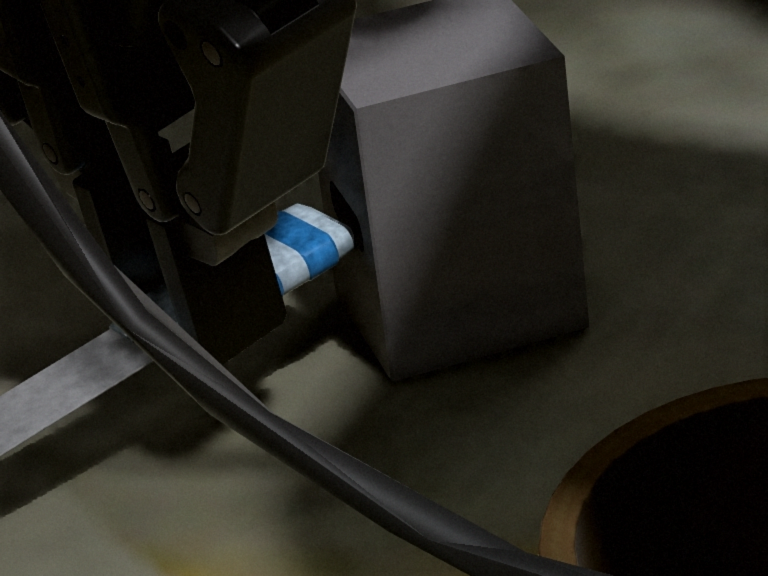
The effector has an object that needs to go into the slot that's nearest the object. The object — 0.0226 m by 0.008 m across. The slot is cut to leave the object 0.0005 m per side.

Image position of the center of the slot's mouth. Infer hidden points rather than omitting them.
(346, 216)

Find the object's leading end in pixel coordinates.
(330, 222)

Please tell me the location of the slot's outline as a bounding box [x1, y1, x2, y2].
[329, 180, 363, 252]

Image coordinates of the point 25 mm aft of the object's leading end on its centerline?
(239, 278)

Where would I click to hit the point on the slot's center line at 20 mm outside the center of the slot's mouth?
(258, 239)

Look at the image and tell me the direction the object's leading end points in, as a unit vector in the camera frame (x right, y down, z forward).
[0.76, -0.49, 0.43]

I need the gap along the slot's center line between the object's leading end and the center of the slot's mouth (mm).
4

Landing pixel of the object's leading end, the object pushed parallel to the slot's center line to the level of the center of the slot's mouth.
(347, 218)

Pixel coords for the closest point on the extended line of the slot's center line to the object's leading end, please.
(330, 220)

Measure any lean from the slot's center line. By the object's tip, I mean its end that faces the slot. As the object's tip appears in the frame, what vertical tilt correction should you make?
Tip tilted down

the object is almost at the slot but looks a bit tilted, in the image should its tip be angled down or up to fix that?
its tip should be angled down.

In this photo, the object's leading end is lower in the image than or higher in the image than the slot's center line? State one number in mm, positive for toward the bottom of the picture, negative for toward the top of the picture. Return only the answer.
0

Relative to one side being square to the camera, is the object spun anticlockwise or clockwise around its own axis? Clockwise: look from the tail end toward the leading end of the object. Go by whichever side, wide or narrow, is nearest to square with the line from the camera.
clockwise

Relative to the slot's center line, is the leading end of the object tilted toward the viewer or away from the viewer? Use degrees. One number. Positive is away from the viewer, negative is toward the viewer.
15
